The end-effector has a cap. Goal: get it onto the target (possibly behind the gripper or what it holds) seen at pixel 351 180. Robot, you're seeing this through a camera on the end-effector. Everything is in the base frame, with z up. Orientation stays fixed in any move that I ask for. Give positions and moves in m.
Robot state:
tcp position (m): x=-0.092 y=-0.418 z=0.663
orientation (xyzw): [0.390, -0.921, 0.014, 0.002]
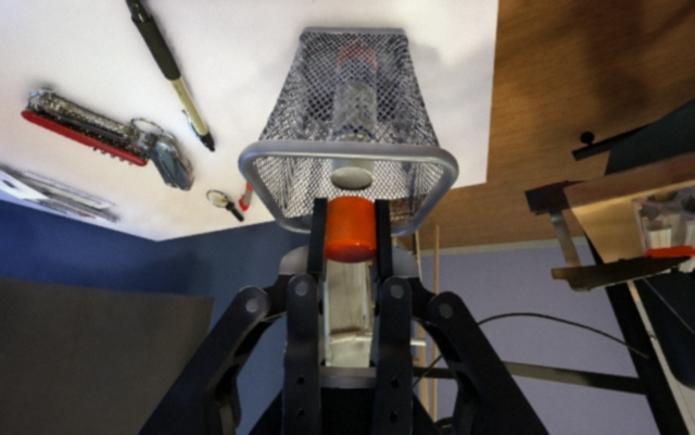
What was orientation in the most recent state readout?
[0.390, -0.921, 0.014, 0.002]
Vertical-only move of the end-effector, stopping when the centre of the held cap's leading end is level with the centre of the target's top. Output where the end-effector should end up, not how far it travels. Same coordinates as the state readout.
x=-0.092 y=-0.418 z=0.648
